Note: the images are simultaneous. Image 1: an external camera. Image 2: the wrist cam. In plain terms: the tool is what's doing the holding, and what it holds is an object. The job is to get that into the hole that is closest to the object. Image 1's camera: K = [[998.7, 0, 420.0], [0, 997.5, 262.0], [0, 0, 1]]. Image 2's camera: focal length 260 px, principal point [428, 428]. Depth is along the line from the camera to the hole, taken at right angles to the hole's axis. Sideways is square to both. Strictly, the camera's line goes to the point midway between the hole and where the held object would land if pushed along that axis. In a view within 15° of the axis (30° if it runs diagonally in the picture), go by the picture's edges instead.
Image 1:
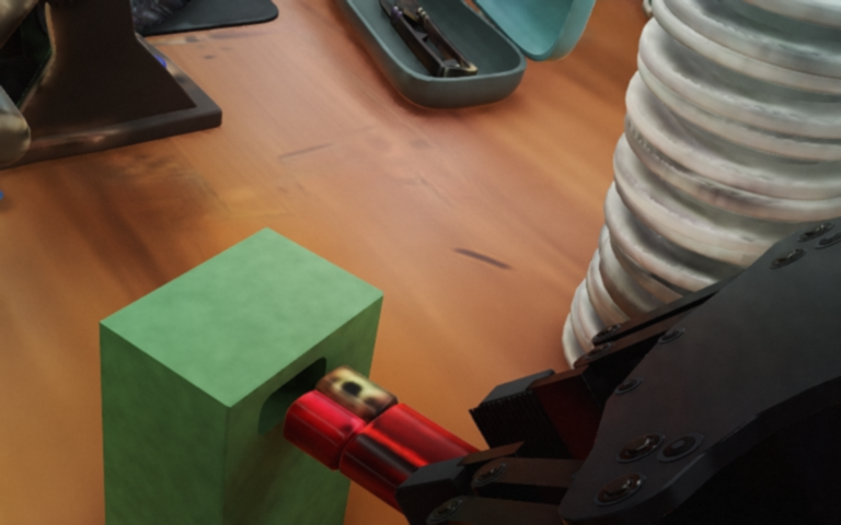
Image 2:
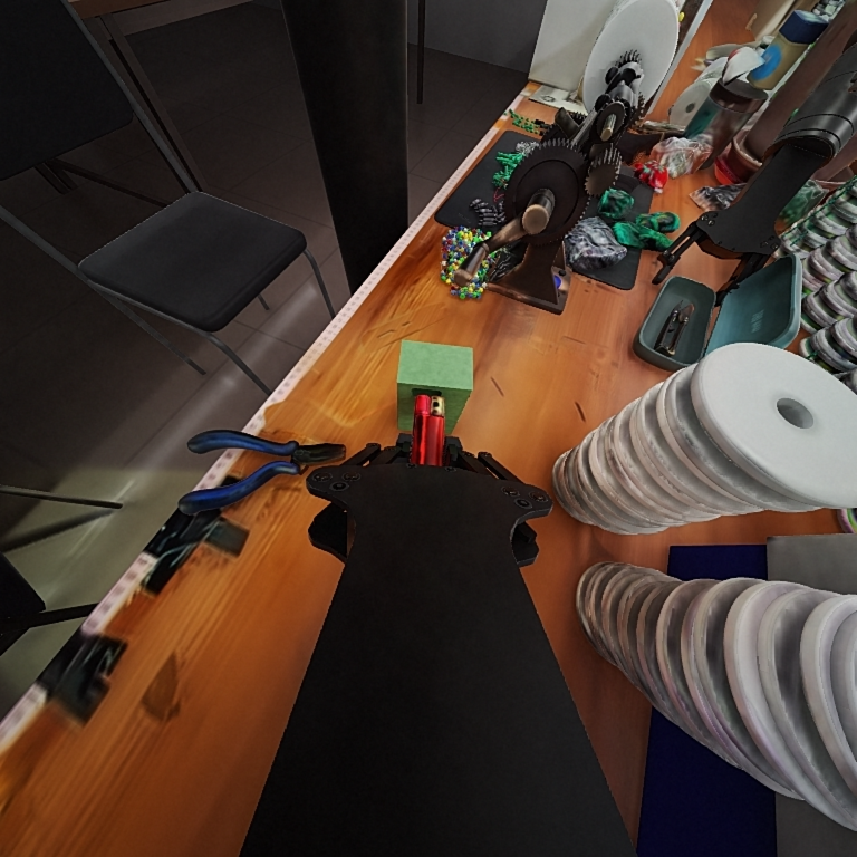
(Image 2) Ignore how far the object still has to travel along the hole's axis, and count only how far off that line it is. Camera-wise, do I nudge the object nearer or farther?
nearer
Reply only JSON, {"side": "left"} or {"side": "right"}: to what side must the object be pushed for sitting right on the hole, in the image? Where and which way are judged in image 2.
{"side": "left"}
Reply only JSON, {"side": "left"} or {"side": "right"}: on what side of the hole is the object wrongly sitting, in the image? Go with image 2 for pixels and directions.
{"side": "right"}
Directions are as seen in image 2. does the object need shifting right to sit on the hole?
no
